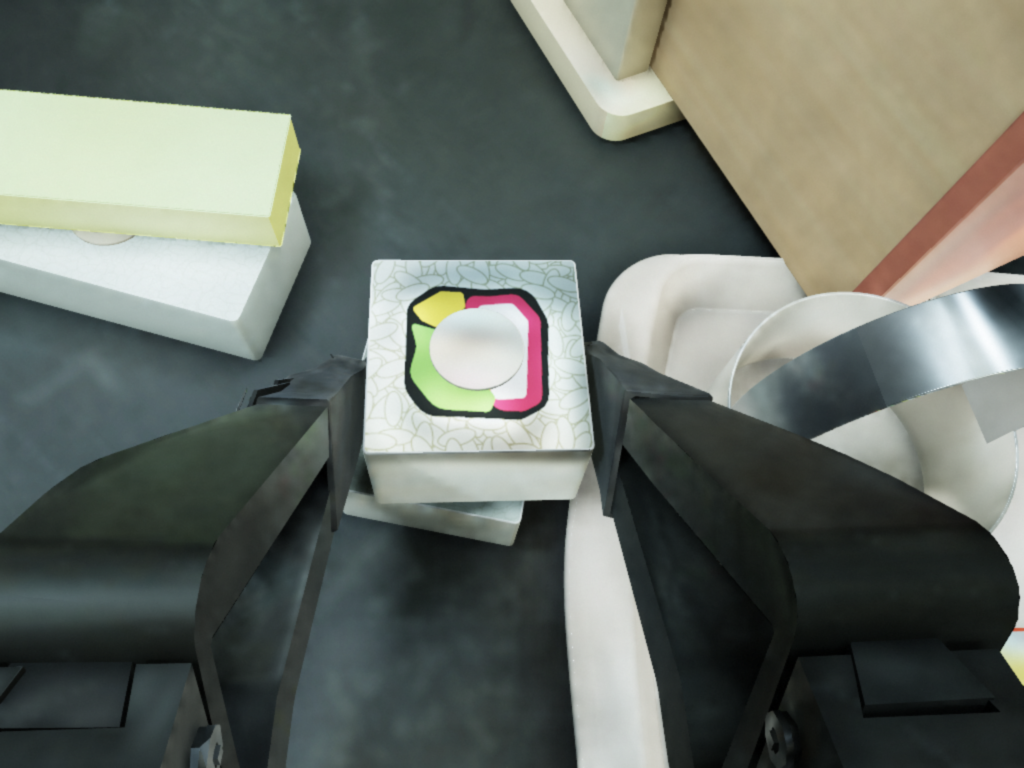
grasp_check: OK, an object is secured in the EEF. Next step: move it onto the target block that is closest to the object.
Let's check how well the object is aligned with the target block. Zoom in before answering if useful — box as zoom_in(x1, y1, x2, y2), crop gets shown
zoom_in(260, 170, 780, 690)
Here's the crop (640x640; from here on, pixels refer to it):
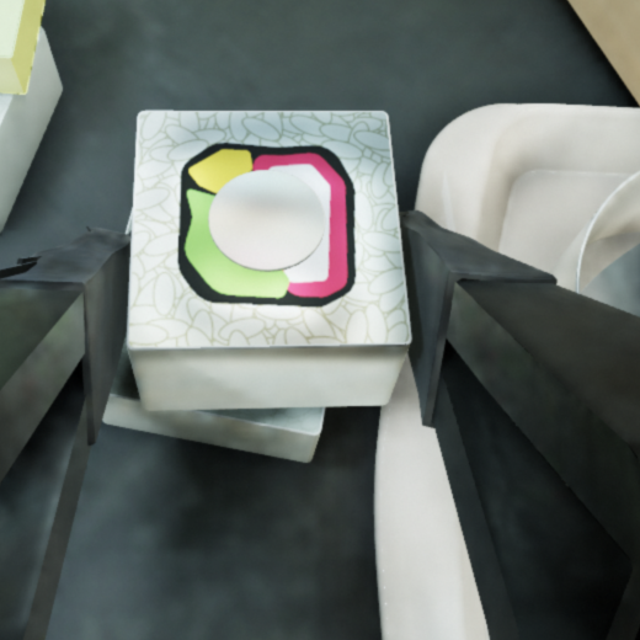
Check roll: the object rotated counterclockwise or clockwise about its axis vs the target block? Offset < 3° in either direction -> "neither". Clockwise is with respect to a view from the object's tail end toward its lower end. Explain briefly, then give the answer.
Across its lower end, its midline runs from (146, 298) to (379, 294)
Matched to the target block, that would run from (150, 275) to (378, 317)
So it's rolled about 13° counterclockwise
Answer: Counterclockwise
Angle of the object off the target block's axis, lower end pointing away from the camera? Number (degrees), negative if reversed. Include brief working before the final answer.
If it were straight, the object would be seen about 20° from end-on
It's seen about 27° from end-on
Its tail end leans 27 - 20 = 7° farther from the camera, so its lower end points closer to the camera
Answer: -7
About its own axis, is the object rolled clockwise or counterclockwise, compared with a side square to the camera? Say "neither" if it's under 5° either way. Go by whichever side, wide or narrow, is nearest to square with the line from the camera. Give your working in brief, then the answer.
Across its lower end, its midline runs from (146, 298) to (379, 294)
Square to the camera, that would run from (147, 291) to (379, 301)
So it's rolled about 3° counterclockwise
Answer: neither
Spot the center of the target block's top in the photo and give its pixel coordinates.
(225, 302)
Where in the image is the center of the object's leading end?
(264, 296)
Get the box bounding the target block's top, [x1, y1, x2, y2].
[78, 180, 359, 436]
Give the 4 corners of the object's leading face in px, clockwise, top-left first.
(150, 196), (370, 194), (389, 407), (142, 413)
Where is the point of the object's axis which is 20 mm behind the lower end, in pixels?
(266, 232)
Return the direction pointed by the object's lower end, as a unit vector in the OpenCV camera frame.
[-0.06, 0.48, 0.88]
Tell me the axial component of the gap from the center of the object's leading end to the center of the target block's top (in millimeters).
3.5 mm
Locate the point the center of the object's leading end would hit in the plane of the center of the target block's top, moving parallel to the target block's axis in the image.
(263, 304)
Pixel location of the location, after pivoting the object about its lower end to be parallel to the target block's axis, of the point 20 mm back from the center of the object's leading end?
(266, 246)
